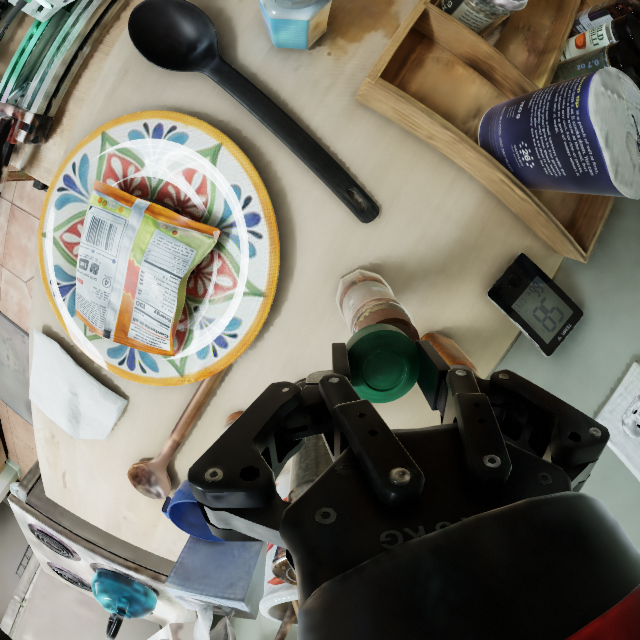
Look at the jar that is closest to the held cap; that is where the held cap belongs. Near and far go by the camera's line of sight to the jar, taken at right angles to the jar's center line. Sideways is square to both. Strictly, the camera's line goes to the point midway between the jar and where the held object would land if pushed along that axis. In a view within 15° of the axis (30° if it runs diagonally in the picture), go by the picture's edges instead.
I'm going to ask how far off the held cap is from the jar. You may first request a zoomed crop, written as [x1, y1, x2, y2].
[300, 300, 450, 450]
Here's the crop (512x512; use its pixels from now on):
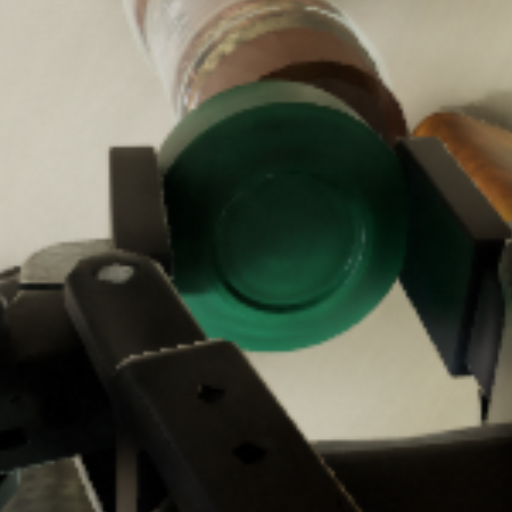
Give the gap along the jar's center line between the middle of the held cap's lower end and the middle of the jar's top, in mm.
4.0 mm
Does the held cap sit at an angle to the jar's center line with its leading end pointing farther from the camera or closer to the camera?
farther
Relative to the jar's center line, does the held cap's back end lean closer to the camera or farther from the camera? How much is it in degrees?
closer, 8°
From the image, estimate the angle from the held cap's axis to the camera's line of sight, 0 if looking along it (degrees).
23°
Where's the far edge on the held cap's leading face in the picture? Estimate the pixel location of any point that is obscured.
(315, 293)
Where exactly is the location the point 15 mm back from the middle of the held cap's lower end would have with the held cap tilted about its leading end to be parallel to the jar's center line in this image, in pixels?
(287, 244)
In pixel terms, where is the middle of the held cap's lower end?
(267, 197)
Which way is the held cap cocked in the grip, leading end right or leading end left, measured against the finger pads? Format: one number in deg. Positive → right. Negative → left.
+1
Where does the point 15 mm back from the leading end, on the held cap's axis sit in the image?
(283, 232)
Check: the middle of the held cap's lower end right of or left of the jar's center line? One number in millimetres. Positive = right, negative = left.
-9.2
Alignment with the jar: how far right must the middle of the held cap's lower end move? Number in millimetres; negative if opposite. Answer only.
+9.2
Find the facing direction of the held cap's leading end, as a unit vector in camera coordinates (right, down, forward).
[0.01, -0.24, 0.97]
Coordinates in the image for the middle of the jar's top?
(310, 160)
